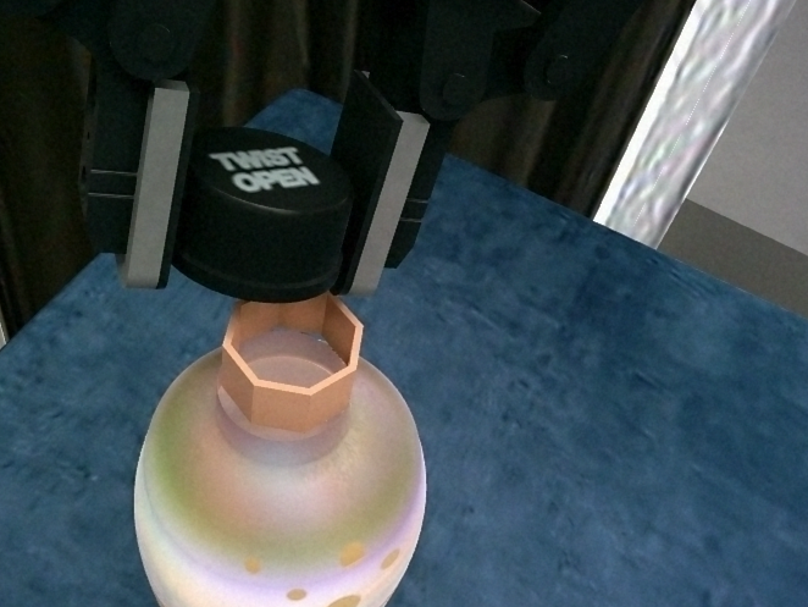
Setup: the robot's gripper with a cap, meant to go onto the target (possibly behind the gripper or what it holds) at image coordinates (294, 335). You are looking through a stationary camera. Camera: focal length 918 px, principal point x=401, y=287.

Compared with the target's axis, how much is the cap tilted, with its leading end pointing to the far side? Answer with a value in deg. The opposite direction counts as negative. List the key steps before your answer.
If it were straight, the cap would be seen about 42° from end-on
It's seen about 59° from end-on
Its back end leans 59 - 42 = 17° to the far side, so its leading end points to the near side
So: -17
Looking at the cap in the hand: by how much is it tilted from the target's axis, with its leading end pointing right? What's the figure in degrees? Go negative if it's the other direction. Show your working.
Leading end at x=251, y=249
10 mm back along its center line: x=262, y=201
If it were straight, that would be at x=253, y=211
The difference has a component of 7.9 px right
At about 5.83 px/mm, that's 7.9 / 5.83 = 1.4 mm
Its back end leans asin(1.4 / 10) = 8° that way, so its leading end points left
So: -8
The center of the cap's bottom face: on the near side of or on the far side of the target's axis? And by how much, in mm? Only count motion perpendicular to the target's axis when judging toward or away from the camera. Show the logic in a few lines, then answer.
Leading end at x=251, y=249, target at x=294, y=335
Gap along the axis ≈ 16.9 mm
Pushed straight on, it lands at x=247, y=307
Its miss has a component of 23.3 px to the far side
Scale that way ≈ 4.12 px/mm
Offset = 23.3 / 4.12 = 5.7 mm
So: 5.7 mm to the far side
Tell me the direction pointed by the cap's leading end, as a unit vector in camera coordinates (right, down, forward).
[-0.29, 0.81, 0.51]
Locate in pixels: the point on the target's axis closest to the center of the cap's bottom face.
x=302, y=278
